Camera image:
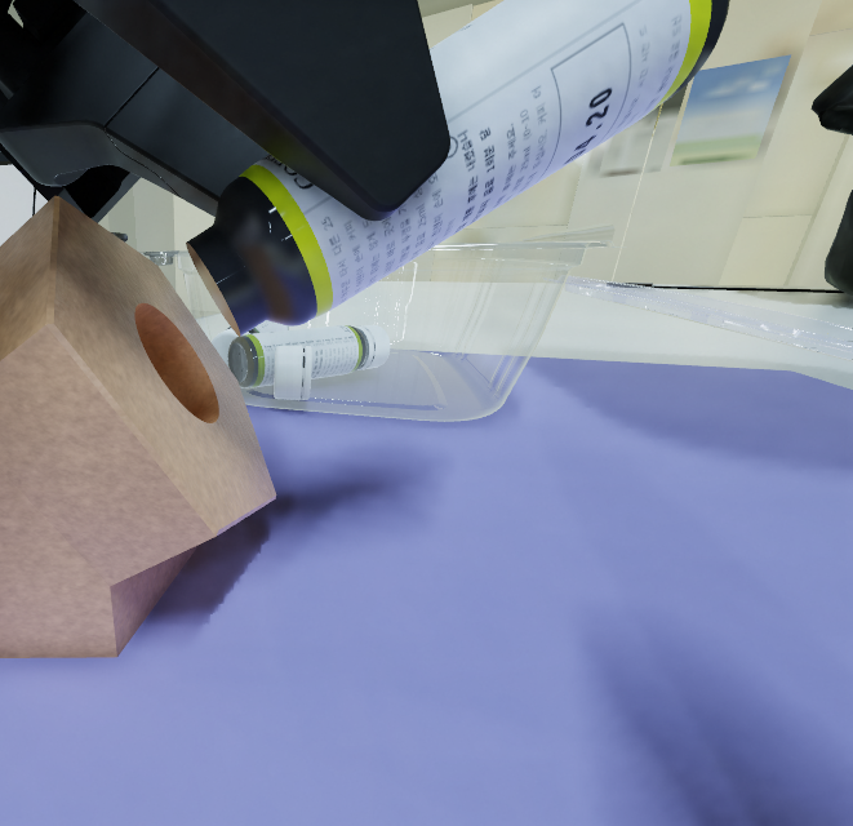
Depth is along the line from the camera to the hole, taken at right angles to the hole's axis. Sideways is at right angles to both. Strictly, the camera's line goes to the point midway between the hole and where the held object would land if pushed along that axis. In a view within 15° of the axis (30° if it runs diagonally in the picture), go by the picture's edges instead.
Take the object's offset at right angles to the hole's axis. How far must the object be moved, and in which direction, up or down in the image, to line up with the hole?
7 mm down

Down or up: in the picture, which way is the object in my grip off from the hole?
up

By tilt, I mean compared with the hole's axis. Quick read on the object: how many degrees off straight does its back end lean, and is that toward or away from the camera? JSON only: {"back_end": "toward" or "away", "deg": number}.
{"back_end": "away", "deg": 15}

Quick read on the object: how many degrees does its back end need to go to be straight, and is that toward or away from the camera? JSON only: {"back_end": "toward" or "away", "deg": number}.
{"back_end": "toward", "deg": 15}

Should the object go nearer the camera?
No

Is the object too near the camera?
Yes

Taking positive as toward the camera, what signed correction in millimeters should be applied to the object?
-8 mm
